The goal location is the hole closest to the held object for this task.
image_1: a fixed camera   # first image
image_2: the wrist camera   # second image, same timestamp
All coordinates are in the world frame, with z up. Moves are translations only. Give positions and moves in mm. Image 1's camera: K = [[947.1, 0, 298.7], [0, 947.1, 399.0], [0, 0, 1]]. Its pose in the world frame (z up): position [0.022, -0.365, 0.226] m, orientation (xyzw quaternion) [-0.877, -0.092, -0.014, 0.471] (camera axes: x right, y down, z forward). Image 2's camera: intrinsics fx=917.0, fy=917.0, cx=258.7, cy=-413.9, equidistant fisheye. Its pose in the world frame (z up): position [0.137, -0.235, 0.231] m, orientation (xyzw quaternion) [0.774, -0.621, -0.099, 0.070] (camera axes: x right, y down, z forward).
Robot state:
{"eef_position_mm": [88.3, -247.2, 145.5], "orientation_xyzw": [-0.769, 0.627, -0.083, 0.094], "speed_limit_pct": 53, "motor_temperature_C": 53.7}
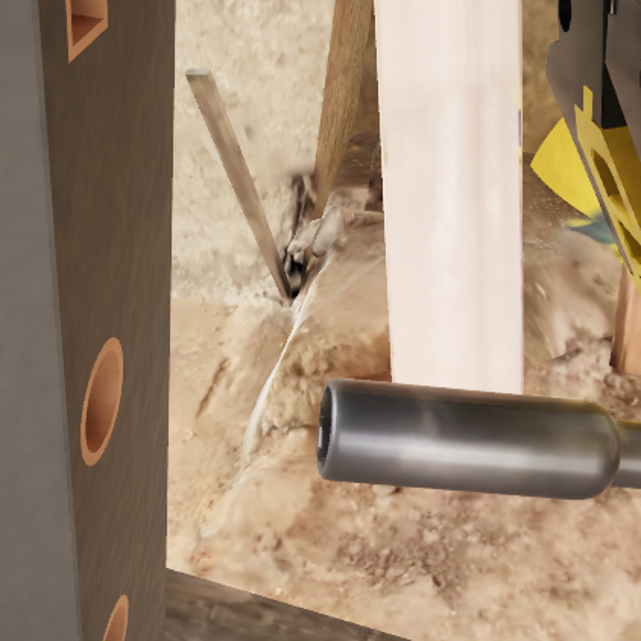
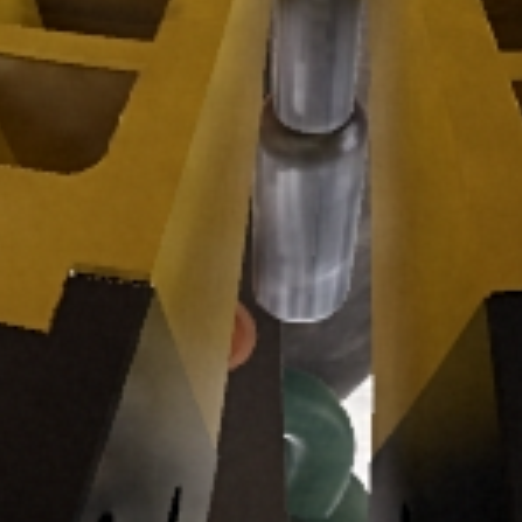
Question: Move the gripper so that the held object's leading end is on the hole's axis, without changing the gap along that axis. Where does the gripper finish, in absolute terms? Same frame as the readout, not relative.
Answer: [88.3, -237.3, 136.2]
